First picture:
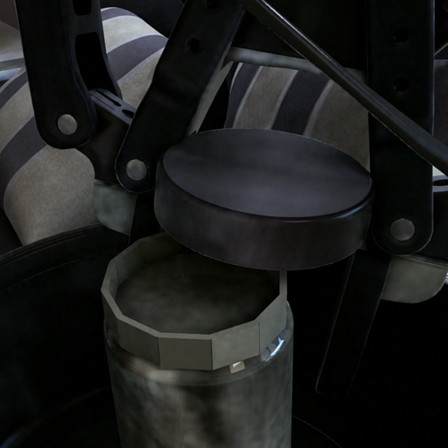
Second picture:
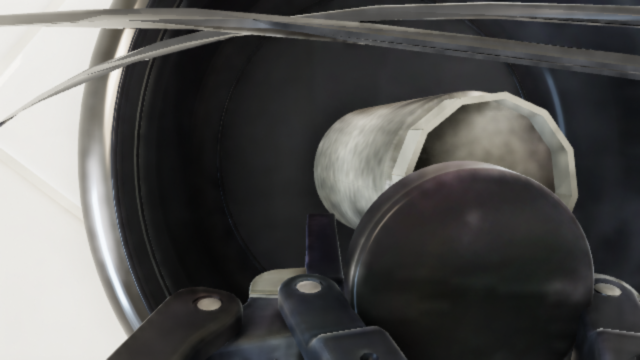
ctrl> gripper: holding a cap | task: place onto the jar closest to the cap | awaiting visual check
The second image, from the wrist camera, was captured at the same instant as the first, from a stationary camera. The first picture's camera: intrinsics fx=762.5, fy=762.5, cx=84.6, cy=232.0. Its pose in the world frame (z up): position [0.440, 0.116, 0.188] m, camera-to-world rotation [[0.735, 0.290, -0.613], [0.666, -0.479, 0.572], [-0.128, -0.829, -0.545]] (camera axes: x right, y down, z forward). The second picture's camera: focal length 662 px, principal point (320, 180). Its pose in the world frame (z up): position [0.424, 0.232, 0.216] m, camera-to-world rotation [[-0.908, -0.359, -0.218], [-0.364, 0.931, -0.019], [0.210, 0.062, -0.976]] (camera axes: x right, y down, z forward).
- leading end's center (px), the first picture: (257, 214)
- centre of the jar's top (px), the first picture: (193, 277)
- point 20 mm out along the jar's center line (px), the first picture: (188, 195)
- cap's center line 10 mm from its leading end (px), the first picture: (264, 172)
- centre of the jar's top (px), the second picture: (493, 186)
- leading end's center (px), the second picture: (457, 274)
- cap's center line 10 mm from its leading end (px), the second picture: (474, 291)
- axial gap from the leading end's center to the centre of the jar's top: 0.006 m
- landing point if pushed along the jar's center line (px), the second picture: (444, 268)
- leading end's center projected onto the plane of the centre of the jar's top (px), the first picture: (257, 238)

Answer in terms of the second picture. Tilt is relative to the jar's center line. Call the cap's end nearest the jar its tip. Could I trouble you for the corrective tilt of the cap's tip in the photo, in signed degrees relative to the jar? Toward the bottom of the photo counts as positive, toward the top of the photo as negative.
+7°

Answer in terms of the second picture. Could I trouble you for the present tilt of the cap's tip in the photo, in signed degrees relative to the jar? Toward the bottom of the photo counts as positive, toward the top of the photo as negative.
-7°

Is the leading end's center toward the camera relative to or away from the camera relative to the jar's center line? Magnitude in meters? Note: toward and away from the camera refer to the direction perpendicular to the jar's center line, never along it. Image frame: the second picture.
toward, 0.005 m

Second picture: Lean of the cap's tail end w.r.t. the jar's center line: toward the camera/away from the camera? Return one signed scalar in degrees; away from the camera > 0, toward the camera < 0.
-5

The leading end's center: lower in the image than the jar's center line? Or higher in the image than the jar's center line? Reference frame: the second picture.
lower

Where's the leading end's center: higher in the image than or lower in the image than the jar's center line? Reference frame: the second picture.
lower

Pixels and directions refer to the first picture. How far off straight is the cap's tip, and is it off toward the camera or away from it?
4°, toward the camera

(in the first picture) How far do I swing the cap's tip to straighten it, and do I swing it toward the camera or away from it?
4°, away from the camera
